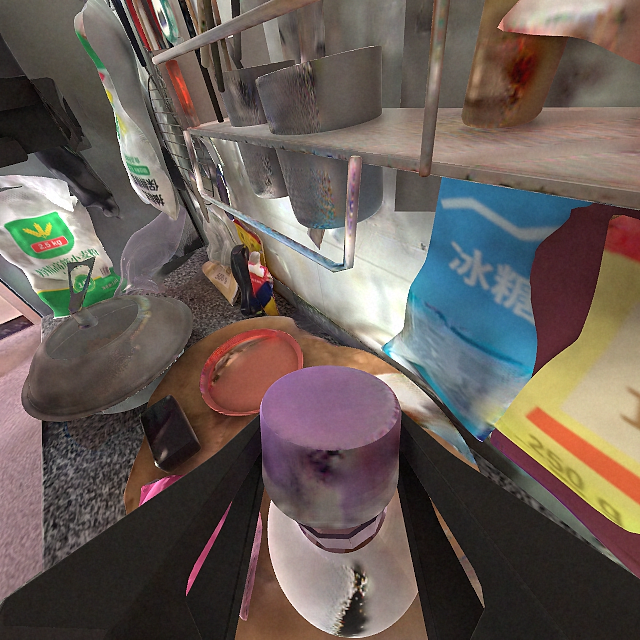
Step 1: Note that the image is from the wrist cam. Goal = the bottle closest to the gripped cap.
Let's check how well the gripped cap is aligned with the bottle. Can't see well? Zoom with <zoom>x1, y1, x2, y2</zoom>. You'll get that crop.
<zoom>180, 360, 420, 600</zoom>
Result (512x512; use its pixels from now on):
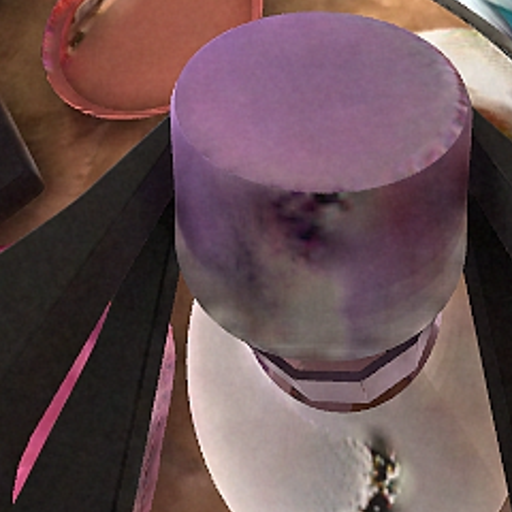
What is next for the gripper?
Tilt the gripped cap's tail end 12.6 degrees to the left and 22.4 degrees toward the viewer, pivoting on its leading end. Then guide it straight on.
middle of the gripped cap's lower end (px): (319, 215)
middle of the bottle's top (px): (328, 243)
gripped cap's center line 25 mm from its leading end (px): (319, 94)
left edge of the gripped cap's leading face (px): (175, 241)
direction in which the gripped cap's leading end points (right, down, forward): [0.01, 0.94, 0.33]
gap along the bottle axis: 15 mm
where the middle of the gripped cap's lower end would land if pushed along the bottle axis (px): (327, 243)
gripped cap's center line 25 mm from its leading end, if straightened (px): (301, 153)
